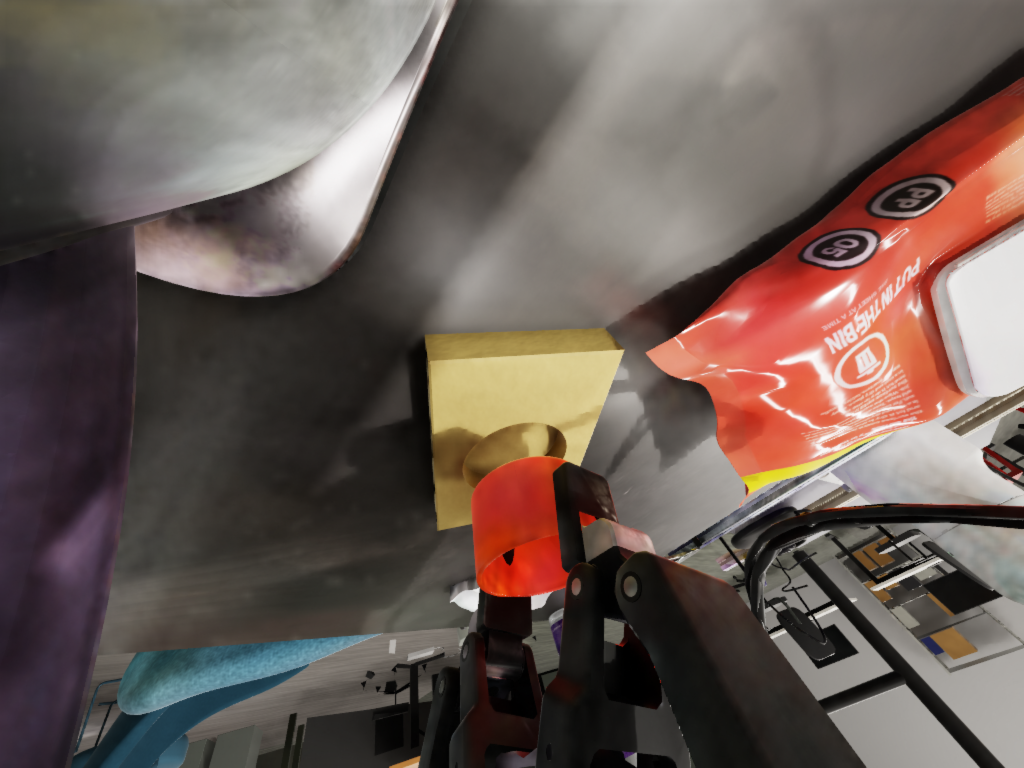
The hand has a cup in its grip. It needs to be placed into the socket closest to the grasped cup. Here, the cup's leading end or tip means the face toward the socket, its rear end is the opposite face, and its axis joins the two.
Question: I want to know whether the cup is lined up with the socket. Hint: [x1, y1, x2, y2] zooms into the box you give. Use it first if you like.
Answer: [380, 400, 590, 610]
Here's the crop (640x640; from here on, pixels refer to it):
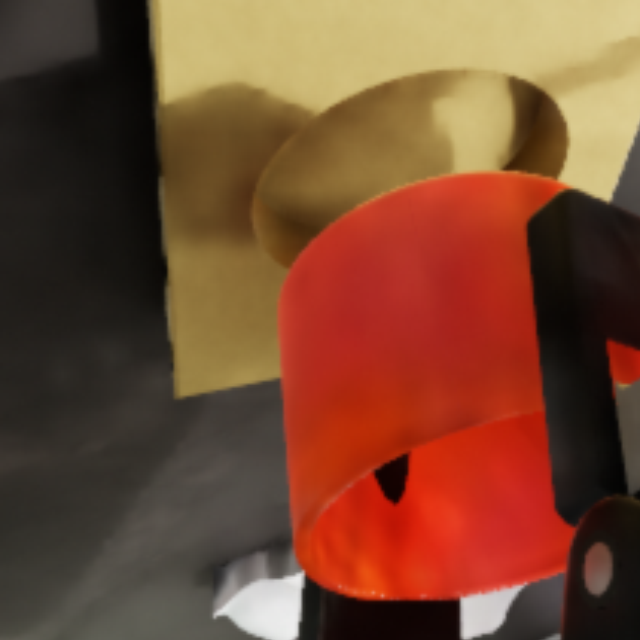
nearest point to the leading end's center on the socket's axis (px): (445,272)
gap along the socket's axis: 16.2 mm
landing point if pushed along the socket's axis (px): (417,185)
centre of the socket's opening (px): (415,186)
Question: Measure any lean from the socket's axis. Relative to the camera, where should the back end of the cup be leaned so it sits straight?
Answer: Away from the camera
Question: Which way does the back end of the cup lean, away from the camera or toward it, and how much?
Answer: Toward the camera, 2 degrees.
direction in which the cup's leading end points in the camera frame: [-0.19, -0.62, 0.76]
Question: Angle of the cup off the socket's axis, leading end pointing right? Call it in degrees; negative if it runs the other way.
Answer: +4
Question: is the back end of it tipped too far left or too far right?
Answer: left
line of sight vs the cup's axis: 58°
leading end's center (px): (447,272)
